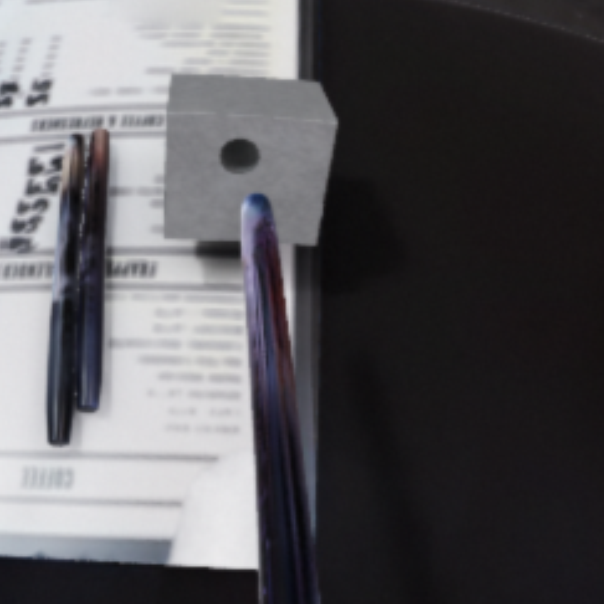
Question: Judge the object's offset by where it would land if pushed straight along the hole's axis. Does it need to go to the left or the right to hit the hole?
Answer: left
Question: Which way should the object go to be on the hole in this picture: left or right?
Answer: left
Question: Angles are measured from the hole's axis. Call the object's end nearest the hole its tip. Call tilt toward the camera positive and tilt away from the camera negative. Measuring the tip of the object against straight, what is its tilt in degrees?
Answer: +5°
